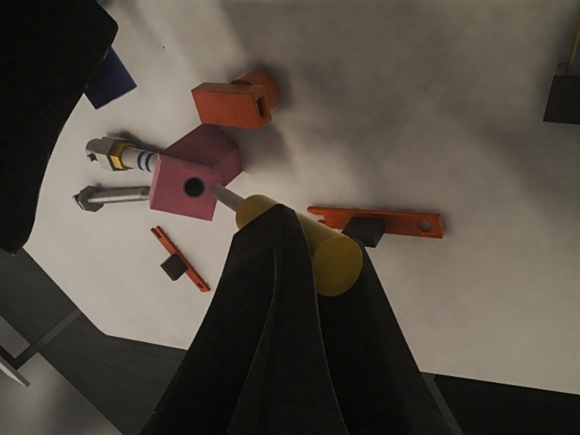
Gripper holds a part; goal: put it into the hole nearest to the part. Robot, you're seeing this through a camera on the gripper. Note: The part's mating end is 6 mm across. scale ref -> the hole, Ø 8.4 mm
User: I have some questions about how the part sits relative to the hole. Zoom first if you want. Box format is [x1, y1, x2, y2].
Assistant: [160, 130, 260, 230]
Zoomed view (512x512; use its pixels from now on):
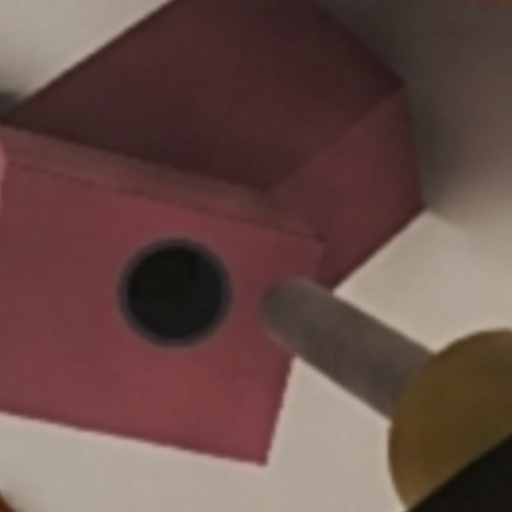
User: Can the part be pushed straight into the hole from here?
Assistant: No. Swing the part's tail end 7° to the left, pivoting on its leading end. Move the part 7.5 mm to the left. Then slide it straight in.
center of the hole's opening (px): (175, 293)
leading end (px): (275, 300)
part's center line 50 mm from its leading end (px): (489, 435)
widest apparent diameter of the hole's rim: 96 px
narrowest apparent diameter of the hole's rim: 92 px
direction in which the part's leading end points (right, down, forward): [-0.44, -0.24, 0.86]
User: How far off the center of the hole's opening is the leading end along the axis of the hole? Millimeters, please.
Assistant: Hard to tell when looking along the axis: roughly 0 to 13 mm. A side view would settle it.
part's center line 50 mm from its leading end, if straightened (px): (403, 441)
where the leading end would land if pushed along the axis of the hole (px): (258, 281)
